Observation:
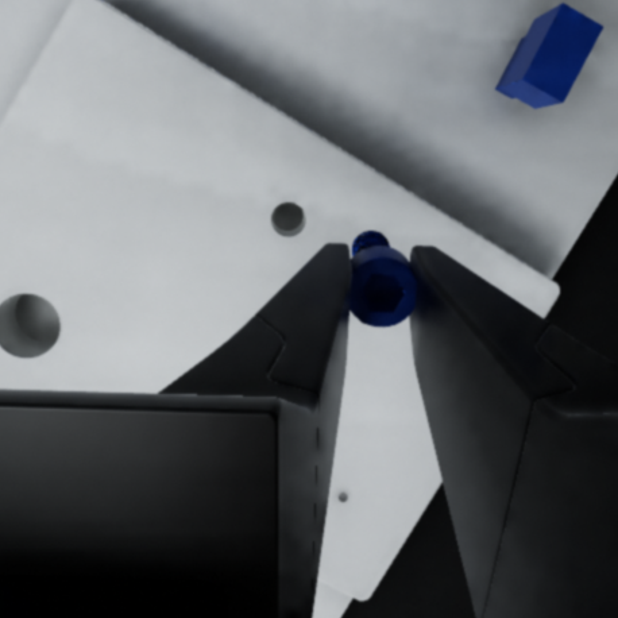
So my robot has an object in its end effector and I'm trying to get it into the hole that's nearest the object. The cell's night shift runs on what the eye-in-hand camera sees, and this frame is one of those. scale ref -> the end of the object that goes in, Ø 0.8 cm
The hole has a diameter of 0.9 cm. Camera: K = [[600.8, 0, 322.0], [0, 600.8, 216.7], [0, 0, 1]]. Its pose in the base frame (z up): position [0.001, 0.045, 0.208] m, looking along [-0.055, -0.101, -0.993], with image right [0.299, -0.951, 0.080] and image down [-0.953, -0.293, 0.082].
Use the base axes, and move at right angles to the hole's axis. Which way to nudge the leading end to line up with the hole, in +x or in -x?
-x
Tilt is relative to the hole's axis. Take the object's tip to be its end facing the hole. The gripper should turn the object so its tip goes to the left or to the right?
So the tip goes to the left.
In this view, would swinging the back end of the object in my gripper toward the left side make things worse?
Yes
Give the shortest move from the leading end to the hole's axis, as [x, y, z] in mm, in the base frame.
[-1.6, 16.9, 0.0]
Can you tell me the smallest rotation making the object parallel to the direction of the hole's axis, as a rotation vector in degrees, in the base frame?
[2, 9, 0]
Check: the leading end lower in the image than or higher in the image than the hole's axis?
lower
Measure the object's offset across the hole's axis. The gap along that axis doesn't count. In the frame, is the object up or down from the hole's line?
It's down from the line in the frame.
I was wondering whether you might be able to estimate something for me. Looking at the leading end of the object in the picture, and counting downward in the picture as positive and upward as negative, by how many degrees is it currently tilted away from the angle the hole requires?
-8°
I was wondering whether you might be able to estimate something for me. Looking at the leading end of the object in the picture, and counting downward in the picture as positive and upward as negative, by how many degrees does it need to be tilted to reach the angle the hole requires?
+8°
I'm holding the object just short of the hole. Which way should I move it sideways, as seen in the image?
Left.
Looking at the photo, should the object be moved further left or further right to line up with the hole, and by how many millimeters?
Further left, 17 mm
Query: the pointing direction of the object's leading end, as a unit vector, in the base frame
[0.16, -0.04, -0.99]
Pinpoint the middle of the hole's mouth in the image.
(288, 219)
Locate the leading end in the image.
(370, 248)
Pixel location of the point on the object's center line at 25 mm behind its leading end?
(380, 287)
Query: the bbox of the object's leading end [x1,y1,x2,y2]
[351, 229, 389, 266]
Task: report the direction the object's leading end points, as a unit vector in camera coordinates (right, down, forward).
[0.01, -0.22, 0.98]
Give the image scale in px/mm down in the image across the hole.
3.8
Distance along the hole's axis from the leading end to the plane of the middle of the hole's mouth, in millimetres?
Unclear when looking along the axis: probably 17 to 34 mm. A look from the side would settle it.
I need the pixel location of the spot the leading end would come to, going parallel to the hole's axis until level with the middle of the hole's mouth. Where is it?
(351, 232)
